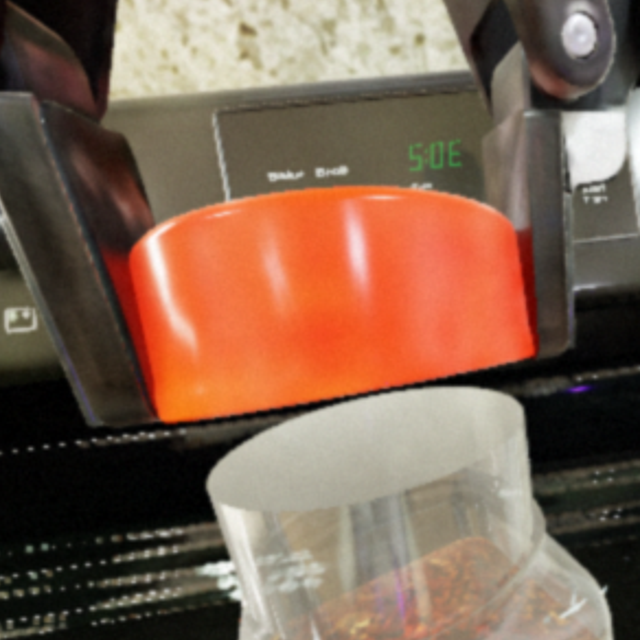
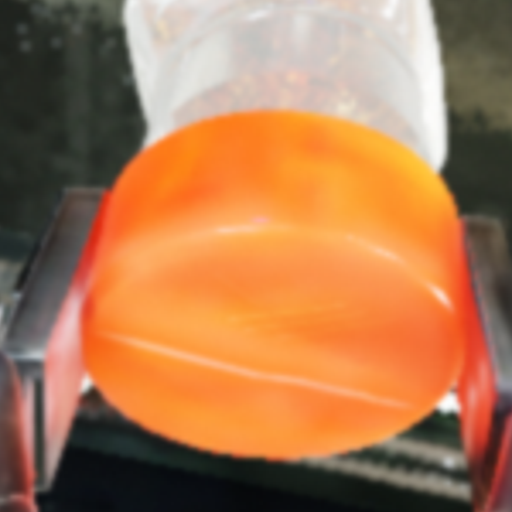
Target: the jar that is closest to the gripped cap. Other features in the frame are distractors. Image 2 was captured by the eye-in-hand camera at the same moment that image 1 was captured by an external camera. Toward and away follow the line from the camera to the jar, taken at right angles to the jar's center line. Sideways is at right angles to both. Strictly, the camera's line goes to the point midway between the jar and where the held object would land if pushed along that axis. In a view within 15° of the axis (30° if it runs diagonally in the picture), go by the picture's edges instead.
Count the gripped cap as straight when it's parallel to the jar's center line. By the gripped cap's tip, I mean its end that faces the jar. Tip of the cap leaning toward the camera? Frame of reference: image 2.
Yes

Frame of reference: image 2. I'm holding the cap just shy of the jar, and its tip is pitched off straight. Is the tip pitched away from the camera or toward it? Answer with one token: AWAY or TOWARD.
TOWARD
